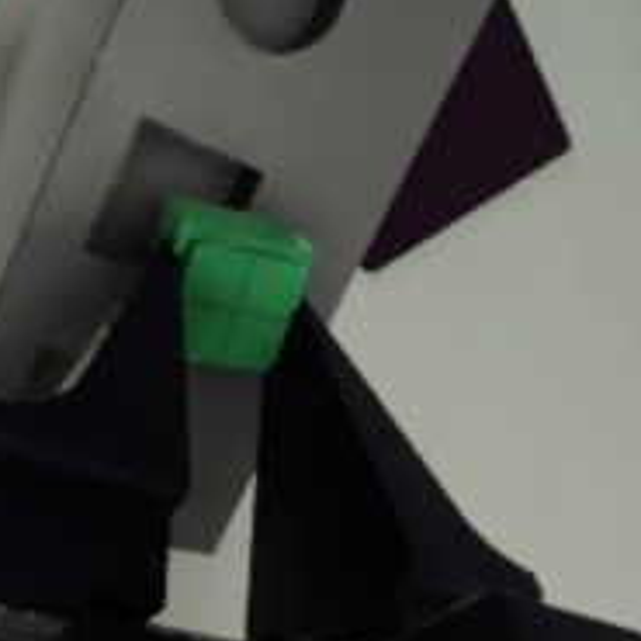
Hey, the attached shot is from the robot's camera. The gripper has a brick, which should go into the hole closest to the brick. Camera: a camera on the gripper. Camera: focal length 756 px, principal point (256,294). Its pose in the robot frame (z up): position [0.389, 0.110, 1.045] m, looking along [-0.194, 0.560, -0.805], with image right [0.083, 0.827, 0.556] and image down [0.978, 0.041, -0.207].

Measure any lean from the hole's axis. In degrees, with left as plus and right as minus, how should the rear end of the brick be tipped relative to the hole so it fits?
-7.6°
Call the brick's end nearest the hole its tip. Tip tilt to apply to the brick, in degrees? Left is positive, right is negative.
+7.6°
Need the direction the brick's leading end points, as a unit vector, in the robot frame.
[-0.59, 0.27, -0.76]
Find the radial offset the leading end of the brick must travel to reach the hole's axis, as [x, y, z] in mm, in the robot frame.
[-11.4, -10.8, 5.0]
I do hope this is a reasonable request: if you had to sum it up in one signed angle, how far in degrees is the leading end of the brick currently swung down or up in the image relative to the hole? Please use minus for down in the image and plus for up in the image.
+4.0°
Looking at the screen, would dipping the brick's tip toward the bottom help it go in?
Yes
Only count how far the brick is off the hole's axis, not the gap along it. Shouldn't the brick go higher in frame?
Yes
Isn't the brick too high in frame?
No
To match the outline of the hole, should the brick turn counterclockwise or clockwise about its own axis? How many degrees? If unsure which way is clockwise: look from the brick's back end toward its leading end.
clockwise, 11.0°
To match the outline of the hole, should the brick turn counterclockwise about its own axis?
no
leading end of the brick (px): (212,269)
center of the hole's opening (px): (175,210)
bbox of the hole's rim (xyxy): [81, 114, 264, 296]
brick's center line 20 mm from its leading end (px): (231,303)
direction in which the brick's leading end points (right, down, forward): [-0.25, -0.40, 0.88]
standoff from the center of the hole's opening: 0.004 m
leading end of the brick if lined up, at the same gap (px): (180,214)
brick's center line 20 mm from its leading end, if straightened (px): (242,296)
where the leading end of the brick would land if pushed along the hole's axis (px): (207,264)
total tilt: 8.6°
